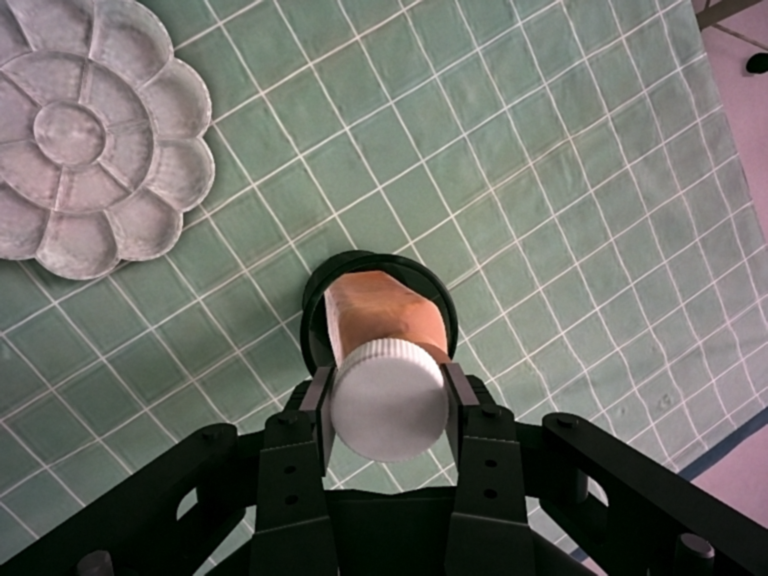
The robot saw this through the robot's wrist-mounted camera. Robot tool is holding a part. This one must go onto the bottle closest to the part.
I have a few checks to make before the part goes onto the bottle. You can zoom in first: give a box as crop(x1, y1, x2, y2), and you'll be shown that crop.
crop(260, 270, 490, 500)
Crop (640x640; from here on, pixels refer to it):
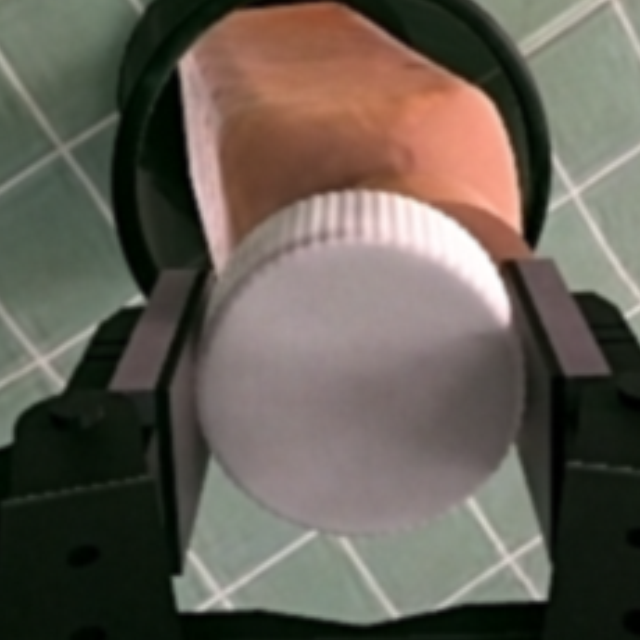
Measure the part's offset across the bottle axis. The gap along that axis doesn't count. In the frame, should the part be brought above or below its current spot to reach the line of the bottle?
Below
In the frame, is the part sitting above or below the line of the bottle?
Above
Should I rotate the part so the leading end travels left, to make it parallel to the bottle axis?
Yes
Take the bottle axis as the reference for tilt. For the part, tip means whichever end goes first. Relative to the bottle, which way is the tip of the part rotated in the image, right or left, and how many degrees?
Right, 12 degrees
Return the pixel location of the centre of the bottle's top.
(431, 318)
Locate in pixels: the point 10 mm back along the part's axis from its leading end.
(359, 370)
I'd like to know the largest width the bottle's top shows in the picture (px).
247 px
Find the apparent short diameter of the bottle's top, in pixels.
222 px
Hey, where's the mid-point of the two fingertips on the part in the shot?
(359, 346)
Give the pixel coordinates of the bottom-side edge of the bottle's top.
(429, 433)
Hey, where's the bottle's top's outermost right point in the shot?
(547, 309)
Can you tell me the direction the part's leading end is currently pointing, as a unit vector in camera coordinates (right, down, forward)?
[0.00, -0.20, 0.98]
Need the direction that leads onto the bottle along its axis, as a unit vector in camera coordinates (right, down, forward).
[-0.20, -0.16, 0.97]
